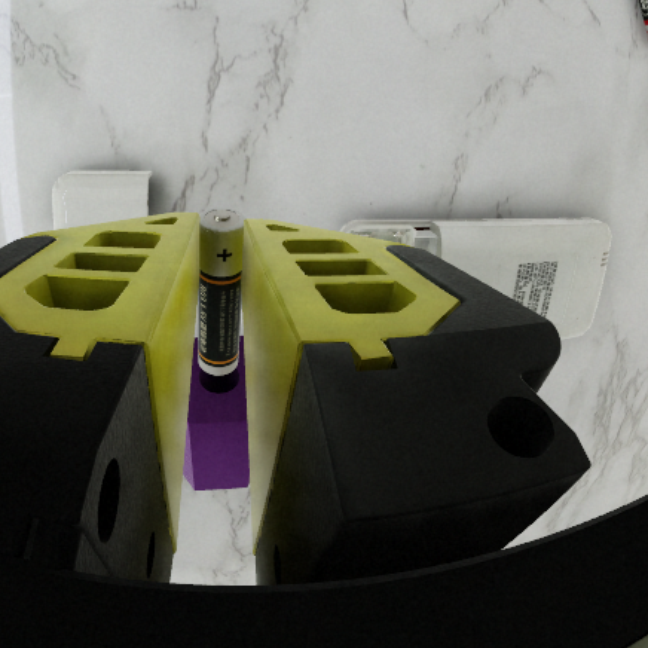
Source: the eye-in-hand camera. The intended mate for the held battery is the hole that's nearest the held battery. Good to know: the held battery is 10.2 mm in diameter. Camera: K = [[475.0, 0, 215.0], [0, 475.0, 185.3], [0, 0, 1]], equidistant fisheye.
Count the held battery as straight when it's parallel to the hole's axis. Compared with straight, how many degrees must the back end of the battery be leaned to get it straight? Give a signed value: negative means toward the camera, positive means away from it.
-5°

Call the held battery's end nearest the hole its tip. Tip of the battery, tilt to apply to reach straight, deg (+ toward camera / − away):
-5°

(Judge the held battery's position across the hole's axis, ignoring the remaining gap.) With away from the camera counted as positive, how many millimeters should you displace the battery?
4 mm

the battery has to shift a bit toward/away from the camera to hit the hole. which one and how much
away, 4 mm
